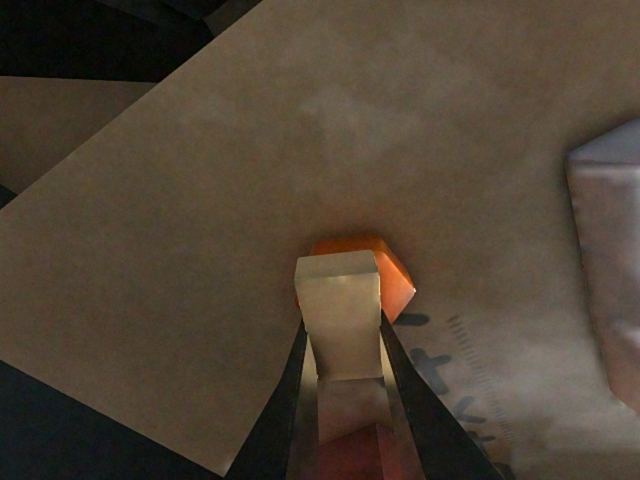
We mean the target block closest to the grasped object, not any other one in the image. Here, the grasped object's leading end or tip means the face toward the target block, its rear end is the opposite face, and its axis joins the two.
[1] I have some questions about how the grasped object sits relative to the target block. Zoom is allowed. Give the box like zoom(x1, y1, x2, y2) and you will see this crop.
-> zoom(210, 180, 450, 420)
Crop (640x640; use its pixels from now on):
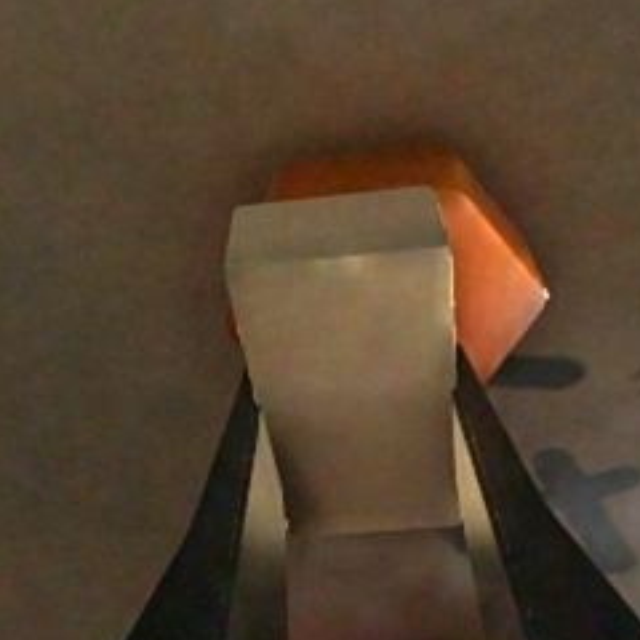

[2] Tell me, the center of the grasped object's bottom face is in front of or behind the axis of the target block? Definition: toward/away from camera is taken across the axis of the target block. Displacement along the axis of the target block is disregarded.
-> behind

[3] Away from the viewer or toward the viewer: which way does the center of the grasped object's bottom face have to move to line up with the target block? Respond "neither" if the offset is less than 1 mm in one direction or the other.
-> toward

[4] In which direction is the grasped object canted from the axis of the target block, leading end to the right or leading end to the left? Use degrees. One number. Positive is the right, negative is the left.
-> 0

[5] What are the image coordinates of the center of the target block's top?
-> x=383, y=315

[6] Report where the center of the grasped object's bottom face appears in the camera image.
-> x=352, y=340

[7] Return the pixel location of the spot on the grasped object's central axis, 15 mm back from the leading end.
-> x=357, y=415

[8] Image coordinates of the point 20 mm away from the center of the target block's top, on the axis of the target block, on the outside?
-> x=395, y=416

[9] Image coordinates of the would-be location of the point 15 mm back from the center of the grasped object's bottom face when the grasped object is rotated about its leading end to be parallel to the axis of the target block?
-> x=357, y=416
